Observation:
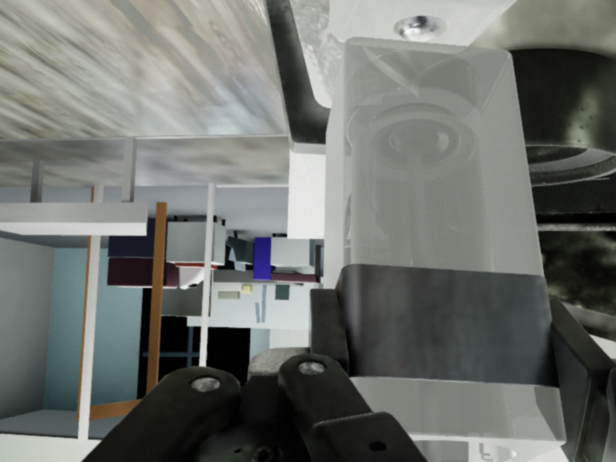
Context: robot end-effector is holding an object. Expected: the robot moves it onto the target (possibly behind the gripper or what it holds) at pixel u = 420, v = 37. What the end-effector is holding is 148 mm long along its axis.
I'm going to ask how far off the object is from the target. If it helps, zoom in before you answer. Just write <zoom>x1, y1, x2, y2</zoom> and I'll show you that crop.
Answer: <zoom>310, 0, 570, 260</zoom>
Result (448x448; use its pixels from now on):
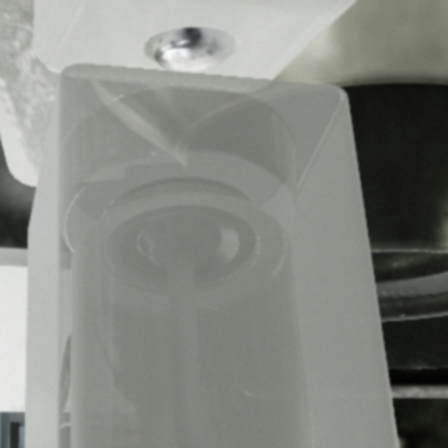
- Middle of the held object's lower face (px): (174, 165)
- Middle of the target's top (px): (190, 64)
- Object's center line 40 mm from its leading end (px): (185, 365)
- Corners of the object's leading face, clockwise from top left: (60, 57), (353, 83), (266, 252), (26, 233)
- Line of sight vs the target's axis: 67°
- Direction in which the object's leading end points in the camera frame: [0.03, -0.88, 0.47]
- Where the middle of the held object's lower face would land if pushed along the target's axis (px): (175, 80)
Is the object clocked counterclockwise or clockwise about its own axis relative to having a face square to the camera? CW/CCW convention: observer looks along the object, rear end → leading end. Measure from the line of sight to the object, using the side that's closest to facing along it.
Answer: Clockwise
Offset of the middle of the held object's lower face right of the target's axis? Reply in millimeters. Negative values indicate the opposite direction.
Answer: -2.6
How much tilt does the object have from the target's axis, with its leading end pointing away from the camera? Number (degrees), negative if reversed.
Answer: 21
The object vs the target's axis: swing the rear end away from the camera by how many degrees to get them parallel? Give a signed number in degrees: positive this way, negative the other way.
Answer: 21
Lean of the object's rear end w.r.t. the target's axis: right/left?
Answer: Right
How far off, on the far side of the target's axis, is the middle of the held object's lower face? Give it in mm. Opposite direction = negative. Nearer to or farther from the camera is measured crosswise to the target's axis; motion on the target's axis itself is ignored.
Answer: 6.8
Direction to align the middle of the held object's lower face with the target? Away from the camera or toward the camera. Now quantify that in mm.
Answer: Toward, 6.8 mm
